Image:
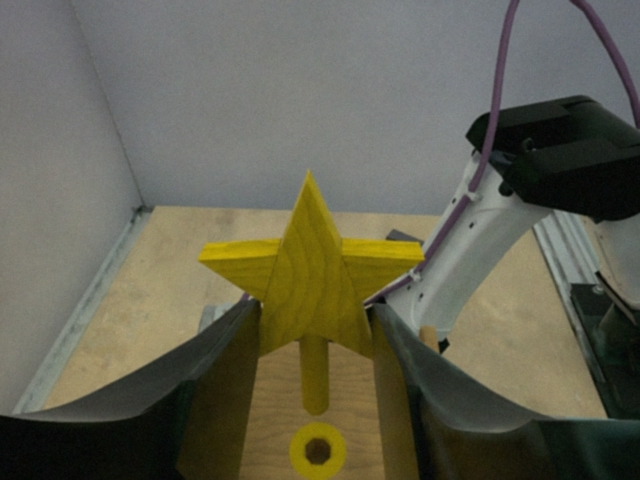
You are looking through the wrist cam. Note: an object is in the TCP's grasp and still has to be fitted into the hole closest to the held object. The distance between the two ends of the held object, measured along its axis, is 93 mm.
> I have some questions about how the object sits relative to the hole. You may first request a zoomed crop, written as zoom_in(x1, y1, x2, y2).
zoom_in(200, 290, 390, 480)
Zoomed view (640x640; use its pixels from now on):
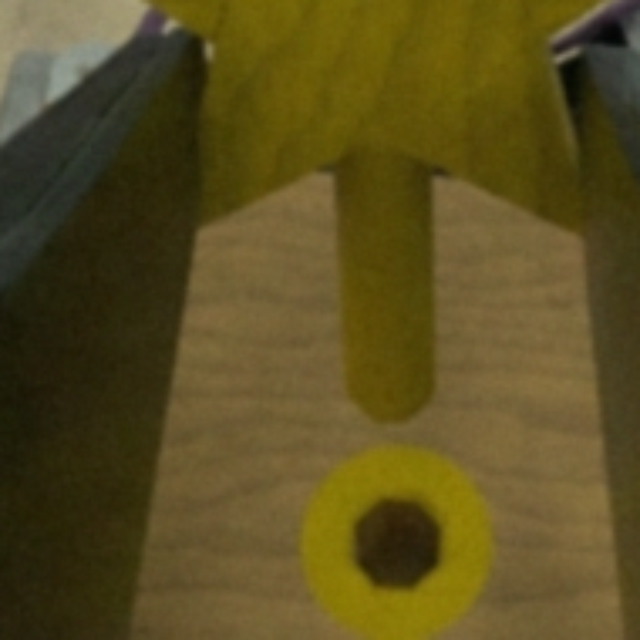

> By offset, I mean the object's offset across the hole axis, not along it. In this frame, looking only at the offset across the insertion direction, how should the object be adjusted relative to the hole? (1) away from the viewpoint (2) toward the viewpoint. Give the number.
2

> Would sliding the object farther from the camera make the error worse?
Yes

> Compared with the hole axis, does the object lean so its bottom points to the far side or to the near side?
near side

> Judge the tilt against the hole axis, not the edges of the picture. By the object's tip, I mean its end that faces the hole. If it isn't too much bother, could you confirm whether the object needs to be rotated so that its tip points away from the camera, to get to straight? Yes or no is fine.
Yes

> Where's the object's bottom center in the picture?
(391, 396)

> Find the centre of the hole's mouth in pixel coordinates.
(396, 539)

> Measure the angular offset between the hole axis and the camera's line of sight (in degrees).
22.1°

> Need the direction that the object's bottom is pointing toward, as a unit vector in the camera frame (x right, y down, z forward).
[0.02, 0.89, 0.47]

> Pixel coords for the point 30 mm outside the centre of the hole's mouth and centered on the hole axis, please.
(390, 428)

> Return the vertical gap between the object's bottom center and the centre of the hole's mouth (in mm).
32 mm

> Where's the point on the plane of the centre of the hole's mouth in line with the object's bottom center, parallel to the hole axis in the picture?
(397, 517)

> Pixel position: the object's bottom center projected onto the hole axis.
(390, 420)

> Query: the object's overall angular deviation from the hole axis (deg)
15.1°
